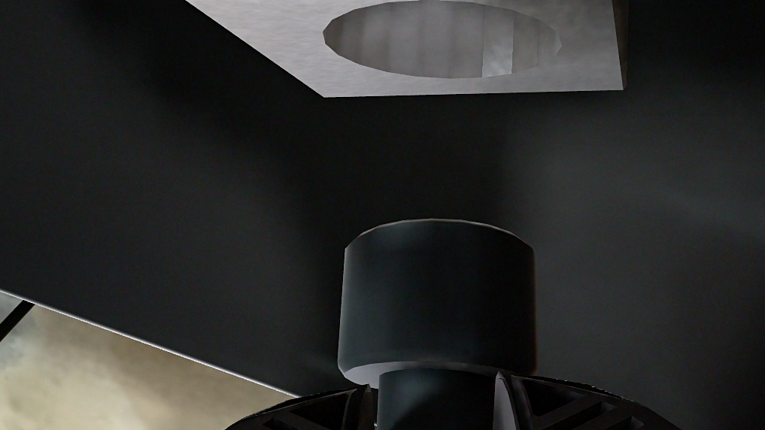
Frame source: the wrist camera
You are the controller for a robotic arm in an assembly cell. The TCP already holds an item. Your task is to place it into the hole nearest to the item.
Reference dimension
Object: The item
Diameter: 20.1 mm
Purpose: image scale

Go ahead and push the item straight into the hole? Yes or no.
No. Tilt the item's back end 14.6° away from the camera, pivoting on its leading end. Then slide it straight in.
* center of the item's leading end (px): (439, 249)
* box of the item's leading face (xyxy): [345, 214, 536, 277]
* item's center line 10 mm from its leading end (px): (437, 341)
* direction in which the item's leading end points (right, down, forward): [0.05, -0.93, 0.36]
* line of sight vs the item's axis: 70.9°
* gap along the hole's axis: 22 mm
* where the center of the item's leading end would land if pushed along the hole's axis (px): (450, 49)
